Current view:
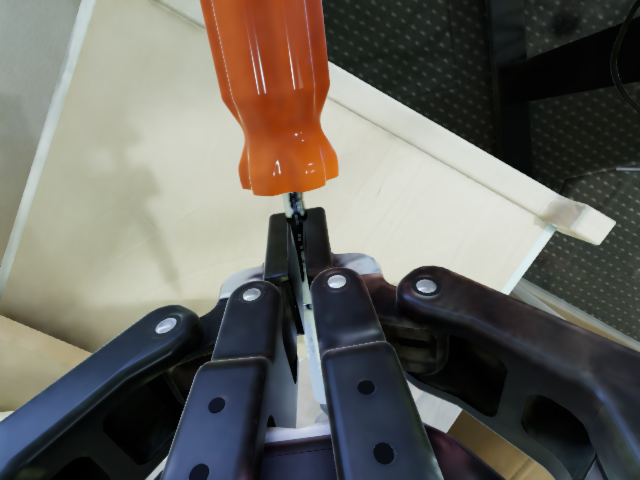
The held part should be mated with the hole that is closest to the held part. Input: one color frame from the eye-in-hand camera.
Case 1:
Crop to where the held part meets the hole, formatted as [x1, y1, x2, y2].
[270, 380, 370, 480]
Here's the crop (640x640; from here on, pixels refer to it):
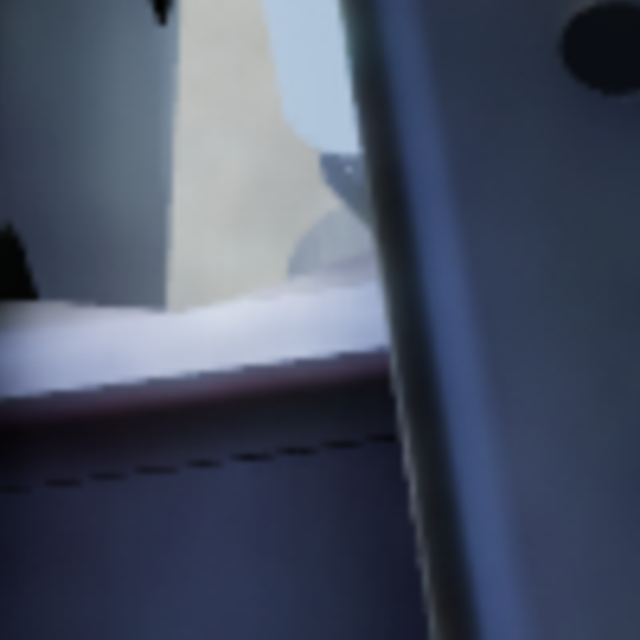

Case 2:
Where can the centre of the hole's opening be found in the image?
[385, 268]

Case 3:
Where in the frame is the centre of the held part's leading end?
[377, 228]

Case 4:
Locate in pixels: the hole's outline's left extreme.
[285, 287]

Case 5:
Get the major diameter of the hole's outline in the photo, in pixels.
202 px

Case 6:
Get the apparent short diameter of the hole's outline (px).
154 px

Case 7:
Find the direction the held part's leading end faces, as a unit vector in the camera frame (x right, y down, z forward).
[0.12, 0.89, 0.43]

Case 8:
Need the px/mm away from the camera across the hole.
11.3

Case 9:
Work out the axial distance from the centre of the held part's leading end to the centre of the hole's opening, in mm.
4 mm

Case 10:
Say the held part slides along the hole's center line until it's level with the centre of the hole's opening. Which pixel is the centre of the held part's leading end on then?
[386, 279]

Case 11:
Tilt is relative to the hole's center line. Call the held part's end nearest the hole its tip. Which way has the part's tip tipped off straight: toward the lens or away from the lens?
Away from the lens, by 10°.

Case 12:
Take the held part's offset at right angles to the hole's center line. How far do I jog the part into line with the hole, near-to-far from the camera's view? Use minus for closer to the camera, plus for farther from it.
+1 mm

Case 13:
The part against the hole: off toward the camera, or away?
toward the camera

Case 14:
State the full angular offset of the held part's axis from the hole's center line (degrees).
10°
